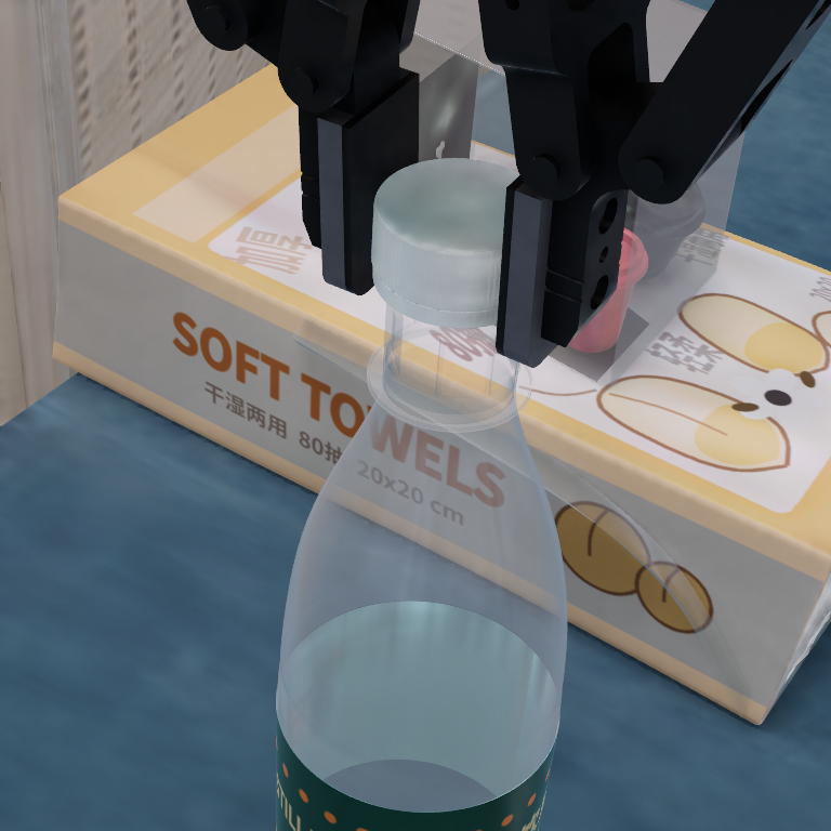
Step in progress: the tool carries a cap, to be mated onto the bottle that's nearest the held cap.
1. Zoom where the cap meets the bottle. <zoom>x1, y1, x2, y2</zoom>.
<zoom>300, 80, 590, 370</zoom>
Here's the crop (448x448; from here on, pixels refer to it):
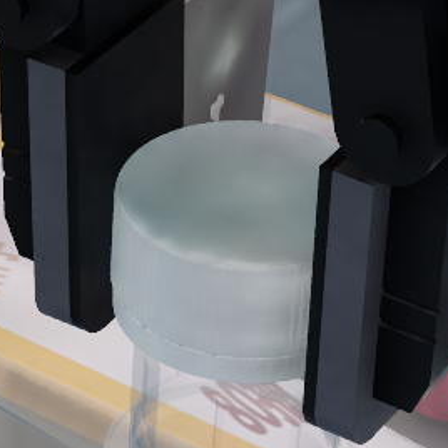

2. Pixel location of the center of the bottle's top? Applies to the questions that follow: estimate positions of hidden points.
x=242, y=339

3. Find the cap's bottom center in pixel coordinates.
x=242, y=307

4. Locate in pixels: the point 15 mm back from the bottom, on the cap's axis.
x=250, y=199

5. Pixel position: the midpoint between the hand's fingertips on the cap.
x=240, y=298

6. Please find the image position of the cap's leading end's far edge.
x=249, y=235

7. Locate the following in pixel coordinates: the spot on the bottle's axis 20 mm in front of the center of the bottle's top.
x=256, y=194

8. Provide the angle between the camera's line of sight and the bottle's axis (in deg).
55°

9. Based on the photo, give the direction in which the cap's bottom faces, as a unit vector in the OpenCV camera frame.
[-0.05, 0.77, 0.63]

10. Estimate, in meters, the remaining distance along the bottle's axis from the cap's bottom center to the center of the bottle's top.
0.003 m

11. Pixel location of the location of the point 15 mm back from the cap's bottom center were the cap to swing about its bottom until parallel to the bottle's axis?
x=252, y=199

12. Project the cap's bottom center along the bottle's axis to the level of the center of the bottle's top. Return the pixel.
x=240, y=327

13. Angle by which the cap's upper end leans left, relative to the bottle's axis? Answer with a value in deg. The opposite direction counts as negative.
1

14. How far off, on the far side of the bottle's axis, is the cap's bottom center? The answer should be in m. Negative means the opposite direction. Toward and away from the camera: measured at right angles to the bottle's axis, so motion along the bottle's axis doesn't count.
0.002

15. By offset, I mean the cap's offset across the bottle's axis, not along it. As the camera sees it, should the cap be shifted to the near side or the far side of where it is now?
the near side

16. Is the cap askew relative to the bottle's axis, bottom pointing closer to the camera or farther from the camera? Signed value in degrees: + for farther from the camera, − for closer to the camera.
1

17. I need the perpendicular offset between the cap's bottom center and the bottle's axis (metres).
0.002 m
